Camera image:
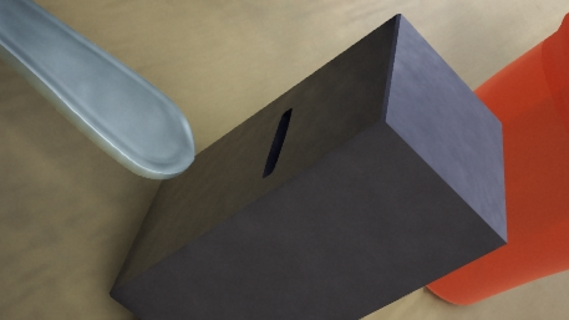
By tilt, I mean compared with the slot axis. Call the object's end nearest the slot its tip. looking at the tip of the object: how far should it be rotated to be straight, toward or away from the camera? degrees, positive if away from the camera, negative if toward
+3°
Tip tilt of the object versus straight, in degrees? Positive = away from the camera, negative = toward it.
-3°
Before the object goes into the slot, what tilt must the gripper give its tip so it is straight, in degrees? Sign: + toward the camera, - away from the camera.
-3°
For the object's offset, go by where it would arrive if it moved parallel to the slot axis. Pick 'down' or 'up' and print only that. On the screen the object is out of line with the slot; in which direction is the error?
down
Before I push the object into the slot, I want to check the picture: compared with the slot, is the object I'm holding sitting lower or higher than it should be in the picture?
lower
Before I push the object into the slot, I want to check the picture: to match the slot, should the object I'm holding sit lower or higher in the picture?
higher
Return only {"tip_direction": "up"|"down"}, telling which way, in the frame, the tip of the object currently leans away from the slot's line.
{"tip_direction": "up"}
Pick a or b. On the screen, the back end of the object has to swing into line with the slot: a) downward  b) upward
b
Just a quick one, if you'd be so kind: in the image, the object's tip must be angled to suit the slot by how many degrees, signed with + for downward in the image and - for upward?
+3°
